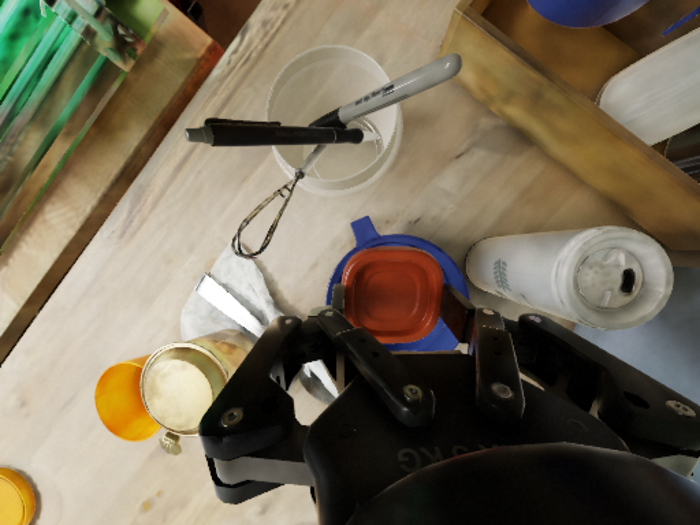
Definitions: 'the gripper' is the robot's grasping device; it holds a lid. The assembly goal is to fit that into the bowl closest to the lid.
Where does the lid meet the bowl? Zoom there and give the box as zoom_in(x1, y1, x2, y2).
zoom_in(220, 150, 550, 480)
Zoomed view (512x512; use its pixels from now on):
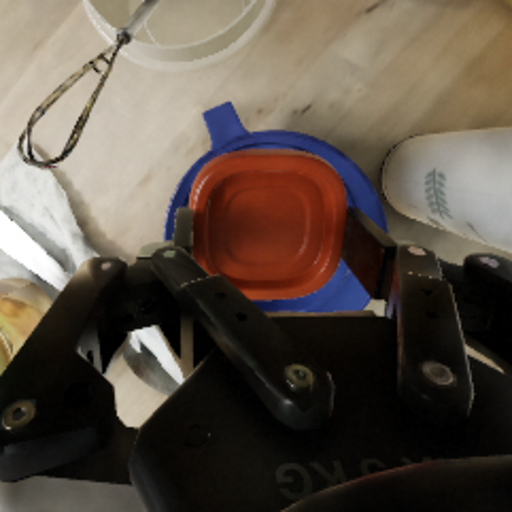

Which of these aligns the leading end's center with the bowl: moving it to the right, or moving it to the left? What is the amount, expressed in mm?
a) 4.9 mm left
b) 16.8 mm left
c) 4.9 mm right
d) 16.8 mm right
c

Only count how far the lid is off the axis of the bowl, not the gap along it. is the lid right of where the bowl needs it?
no

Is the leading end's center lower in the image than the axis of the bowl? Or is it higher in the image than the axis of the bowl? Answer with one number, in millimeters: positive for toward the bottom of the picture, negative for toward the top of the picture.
-10.7

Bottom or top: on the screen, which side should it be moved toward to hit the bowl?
bottom

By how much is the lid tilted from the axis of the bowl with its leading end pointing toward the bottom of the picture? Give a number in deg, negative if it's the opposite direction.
-12

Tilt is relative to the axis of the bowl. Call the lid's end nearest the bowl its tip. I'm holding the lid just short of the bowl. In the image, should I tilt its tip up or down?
Down

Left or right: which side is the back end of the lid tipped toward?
Right

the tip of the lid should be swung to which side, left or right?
right
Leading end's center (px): (264, 224)
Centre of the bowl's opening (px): (272, 242)
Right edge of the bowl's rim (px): (384, 244)
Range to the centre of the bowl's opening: 18.2 cm
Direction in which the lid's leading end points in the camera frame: [-0.02, -0.26, 0.97]
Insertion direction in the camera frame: [0.08, -0.06, 0.99]
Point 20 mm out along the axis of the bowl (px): (278, 253)

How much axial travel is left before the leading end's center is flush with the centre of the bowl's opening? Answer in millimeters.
Can't tell exactly when looking along the axis: probably 3 to 22 mm. A look from the side would settle it.
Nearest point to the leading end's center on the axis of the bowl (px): (275, 248)
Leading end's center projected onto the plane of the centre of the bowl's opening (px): (262, 219)
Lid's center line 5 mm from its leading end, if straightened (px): (265, 226)
